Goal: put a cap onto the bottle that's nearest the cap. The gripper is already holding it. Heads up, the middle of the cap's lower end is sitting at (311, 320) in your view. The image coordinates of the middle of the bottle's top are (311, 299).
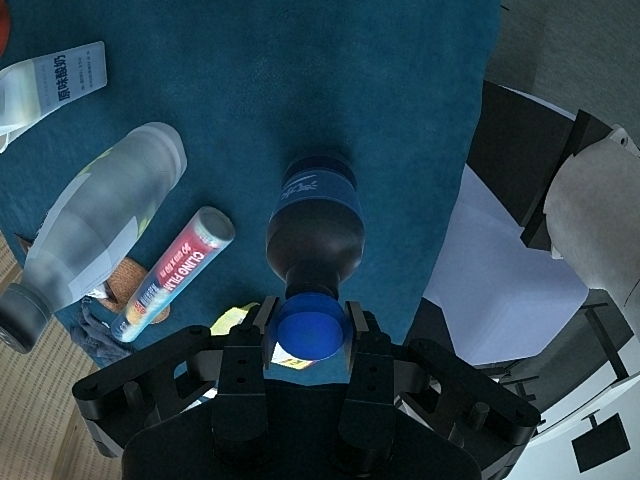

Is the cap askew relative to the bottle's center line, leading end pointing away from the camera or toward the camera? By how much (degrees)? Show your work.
Leading end at (311, 320)
10 mm back along its center line: (311, 330)
If it were straight, that would be at (310, 336)
The difference has a component of 4.1 px toward the camera
At about 1.13 px/mm, that's 4.1 / 1.13 = 3.6 mm
Its back end leans asin(3.6 / 10) = 21° that way, so its leading end points away from the camera
Answer: 21° away
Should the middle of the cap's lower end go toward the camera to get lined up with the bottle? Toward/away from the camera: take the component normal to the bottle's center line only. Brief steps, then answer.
Leading end at (311, 320), bottle at (311, 299)
Gap along the axis ≈ 7.9 mm
Pushed straight on, it lands at (311, 308)
Its miss has a component of 8.3 px away from the camera
Scale that way ≈ 1.21 px/mm
Offset = 8.3 / 1.21 = 6.9 mm
Answer: Yes
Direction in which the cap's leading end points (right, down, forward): [0.00, -0.29, 0.96]
